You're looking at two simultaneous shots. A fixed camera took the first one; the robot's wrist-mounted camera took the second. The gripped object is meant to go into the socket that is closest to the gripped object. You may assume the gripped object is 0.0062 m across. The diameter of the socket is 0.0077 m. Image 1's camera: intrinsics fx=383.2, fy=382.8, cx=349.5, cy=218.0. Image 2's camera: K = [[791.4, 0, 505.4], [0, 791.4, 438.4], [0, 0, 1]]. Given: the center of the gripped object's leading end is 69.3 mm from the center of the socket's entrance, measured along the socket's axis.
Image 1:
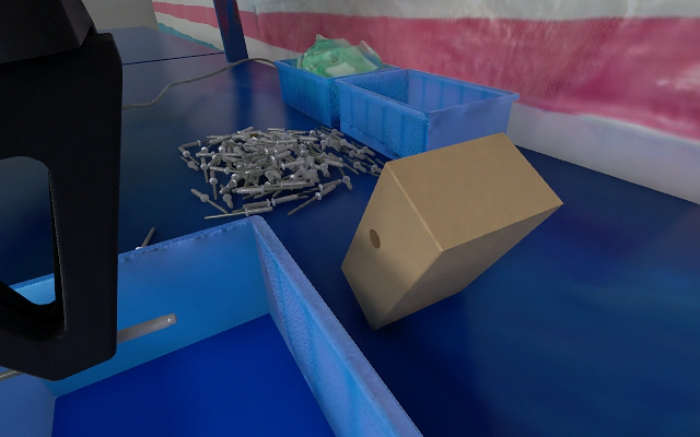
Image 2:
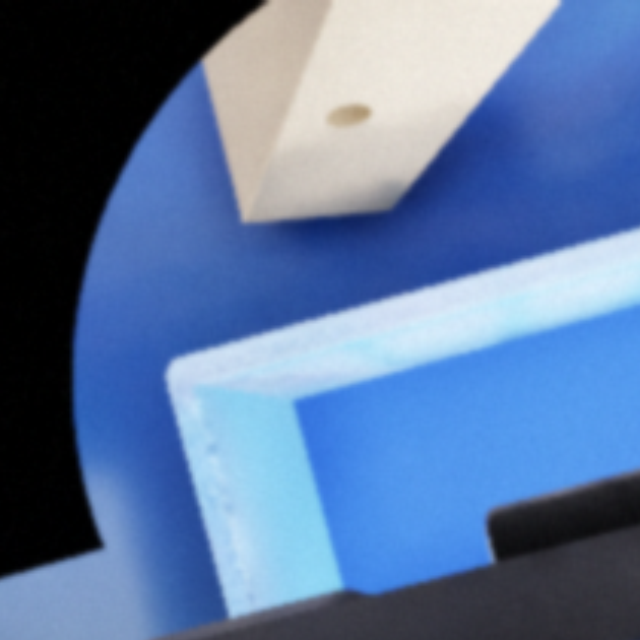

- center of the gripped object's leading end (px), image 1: [177, 317]
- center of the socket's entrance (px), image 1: [374, 238]
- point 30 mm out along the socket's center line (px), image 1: [299, 265]
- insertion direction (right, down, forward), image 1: [0.88, -0.28, 0.39]
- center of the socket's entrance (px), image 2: [348, 116]
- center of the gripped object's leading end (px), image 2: [492, 520]
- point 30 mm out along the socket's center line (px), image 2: [393, 294]
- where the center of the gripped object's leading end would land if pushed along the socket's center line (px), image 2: [385, 100]
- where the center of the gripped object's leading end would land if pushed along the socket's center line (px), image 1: [384, 243]

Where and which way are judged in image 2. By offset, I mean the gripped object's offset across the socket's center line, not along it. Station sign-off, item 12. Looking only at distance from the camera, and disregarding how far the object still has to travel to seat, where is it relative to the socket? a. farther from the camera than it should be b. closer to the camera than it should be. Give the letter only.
b

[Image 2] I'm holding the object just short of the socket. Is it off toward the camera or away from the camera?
It's off toward the camera.

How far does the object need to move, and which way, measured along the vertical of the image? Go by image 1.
3 mm toward the top

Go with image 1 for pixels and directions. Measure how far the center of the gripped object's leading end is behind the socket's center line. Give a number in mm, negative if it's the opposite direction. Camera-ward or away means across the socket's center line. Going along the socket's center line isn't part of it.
-6

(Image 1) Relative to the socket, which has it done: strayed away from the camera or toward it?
toward
